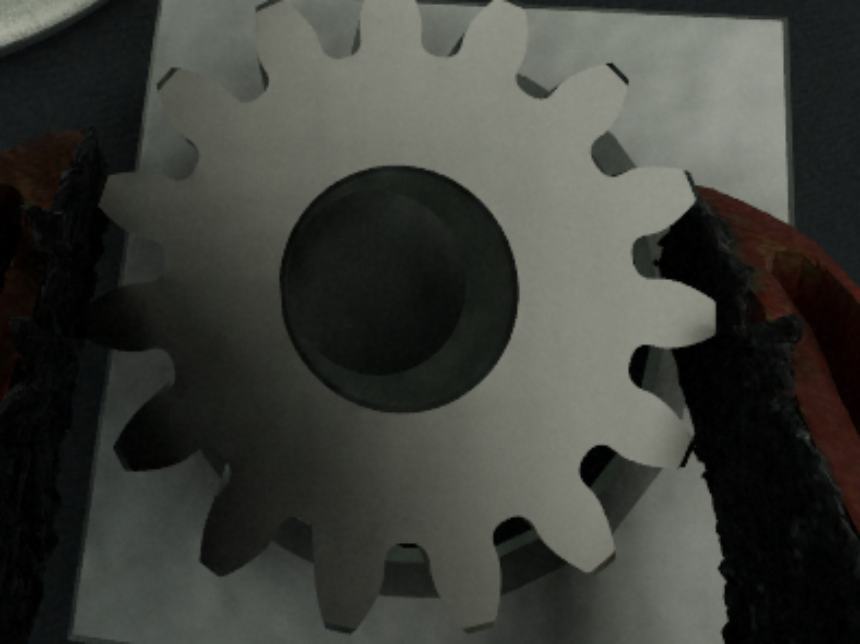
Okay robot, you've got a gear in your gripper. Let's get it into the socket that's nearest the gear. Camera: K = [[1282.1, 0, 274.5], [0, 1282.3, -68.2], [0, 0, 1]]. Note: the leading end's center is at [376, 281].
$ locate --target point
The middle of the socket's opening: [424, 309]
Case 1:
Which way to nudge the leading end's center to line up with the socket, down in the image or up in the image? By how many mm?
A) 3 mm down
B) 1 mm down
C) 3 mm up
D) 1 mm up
B
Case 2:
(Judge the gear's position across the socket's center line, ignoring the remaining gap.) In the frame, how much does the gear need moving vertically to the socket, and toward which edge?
1 mm, toward the bottom edge
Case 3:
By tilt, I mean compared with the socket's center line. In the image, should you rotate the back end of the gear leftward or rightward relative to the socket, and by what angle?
Leftward, 9°
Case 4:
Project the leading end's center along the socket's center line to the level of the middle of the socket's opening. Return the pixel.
[391, 298]
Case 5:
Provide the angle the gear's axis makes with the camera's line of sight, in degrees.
3°
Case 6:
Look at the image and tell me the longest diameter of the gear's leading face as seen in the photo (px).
514 px
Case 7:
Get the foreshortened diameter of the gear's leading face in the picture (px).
491 px
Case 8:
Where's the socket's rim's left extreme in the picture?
[198, 312]
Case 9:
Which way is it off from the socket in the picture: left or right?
Left
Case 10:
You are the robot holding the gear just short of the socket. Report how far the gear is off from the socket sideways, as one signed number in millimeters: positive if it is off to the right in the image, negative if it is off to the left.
-3 mm
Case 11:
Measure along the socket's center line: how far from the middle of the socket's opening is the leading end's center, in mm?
Can't tell exactly when looking along the axis: about 3 to 17 mm. A side view would settle it.
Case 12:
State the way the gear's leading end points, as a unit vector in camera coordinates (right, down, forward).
[0.02, 0.25, 0.97]
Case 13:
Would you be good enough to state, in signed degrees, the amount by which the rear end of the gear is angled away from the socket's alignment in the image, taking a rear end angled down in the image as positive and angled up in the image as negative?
+7°
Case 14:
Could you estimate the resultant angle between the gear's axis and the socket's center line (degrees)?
11°
